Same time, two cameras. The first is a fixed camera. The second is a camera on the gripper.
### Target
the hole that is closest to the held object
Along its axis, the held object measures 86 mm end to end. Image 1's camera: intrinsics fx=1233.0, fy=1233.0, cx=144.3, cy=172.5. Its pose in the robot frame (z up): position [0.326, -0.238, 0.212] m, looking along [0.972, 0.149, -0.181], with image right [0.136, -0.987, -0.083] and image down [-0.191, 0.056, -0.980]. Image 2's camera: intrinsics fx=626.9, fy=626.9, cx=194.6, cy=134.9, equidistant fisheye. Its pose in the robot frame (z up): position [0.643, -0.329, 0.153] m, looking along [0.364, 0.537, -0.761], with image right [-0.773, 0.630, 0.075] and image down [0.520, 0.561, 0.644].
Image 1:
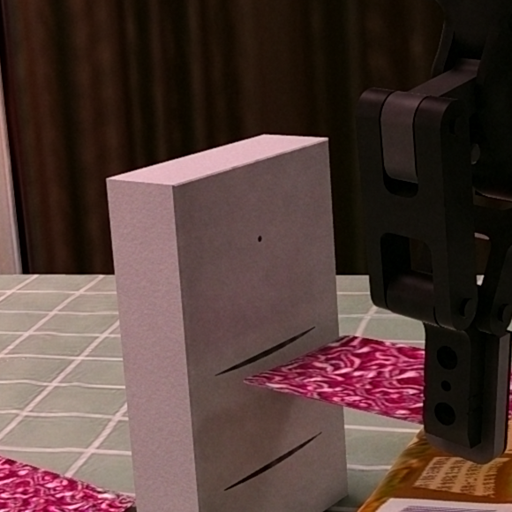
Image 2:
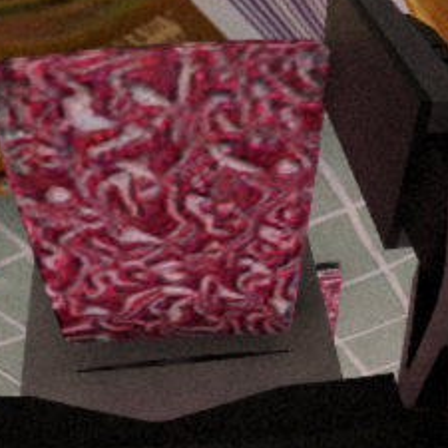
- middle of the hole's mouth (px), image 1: [267, 352]
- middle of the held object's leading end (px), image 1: [293, 358]
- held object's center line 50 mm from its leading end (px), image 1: [419, 384]
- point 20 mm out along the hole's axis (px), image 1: [315, 362]
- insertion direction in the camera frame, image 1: [-0.73, -0.06, 0.68]
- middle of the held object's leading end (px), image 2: [178, 339]
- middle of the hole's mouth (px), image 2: [181, 360]
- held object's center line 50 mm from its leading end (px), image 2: [165, 207]
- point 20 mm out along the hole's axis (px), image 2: [173, 321]
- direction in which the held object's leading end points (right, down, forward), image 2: [0.03, 0.75, 0.66]
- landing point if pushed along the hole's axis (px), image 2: [182, 360]
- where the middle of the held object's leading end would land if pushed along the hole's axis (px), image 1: [267, 352]
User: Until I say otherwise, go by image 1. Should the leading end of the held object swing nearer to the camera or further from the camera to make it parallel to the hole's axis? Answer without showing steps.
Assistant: nearer
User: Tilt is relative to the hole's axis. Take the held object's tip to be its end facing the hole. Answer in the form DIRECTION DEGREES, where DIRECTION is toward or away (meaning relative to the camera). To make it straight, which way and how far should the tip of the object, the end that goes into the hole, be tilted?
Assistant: toward 3
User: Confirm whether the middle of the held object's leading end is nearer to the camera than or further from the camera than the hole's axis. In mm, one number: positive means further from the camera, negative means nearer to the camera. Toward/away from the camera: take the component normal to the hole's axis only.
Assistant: 0
